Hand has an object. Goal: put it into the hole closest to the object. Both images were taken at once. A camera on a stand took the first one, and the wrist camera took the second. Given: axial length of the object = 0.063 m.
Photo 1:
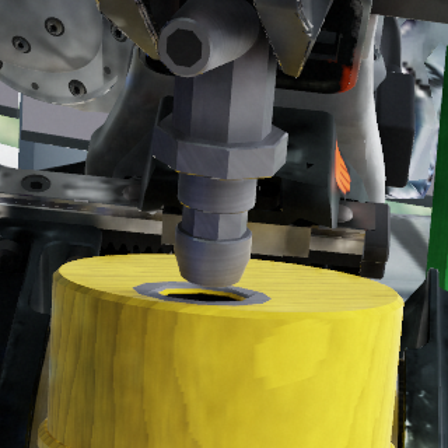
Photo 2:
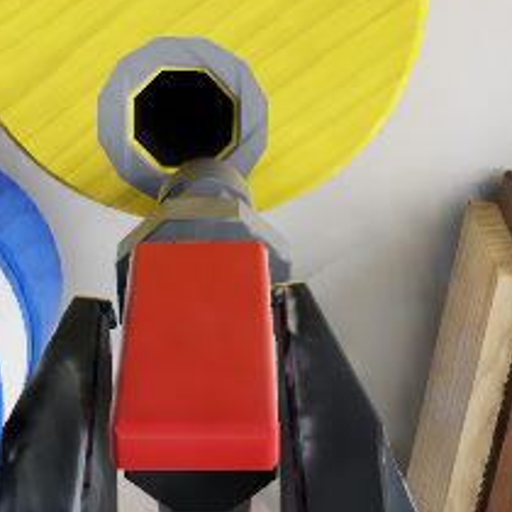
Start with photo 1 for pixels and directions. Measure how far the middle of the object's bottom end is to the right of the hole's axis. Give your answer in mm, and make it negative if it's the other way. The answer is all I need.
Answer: 1.1
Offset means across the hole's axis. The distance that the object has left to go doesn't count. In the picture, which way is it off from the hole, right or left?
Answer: right
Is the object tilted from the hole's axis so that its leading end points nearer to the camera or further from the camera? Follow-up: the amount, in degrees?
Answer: further, 12 degrees
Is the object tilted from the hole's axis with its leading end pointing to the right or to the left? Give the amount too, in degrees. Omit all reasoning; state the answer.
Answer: left, 1 degree
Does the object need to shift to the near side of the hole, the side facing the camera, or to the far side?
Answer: far
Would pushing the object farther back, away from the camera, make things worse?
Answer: No
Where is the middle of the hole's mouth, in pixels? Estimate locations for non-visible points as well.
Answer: [202, 293]
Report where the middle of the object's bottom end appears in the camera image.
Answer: [210, 277]
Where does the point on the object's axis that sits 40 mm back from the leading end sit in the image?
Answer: [229, 22]
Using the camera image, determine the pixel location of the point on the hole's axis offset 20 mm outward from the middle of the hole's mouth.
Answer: [209, 169]
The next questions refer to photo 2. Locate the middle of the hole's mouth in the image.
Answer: [182, 122]
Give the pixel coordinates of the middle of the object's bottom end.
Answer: [206, 189]
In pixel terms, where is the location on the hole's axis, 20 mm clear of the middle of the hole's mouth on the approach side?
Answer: [163, 165]
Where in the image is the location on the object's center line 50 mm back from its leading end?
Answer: [199, 455]
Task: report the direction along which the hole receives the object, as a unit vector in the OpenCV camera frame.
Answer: [0.13, -0.29, 0.95]
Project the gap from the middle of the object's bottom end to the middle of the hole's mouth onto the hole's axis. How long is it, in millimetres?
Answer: 4.0 mm
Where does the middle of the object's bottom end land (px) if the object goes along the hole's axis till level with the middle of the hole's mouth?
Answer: [208, 180]
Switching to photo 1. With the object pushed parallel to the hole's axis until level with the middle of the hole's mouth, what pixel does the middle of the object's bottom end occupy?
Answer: [208, 302]
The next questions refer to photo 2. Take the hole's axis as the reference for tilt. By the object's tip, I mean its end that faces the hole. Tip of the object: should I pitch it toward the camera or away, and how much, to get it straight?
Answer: Away, 9°
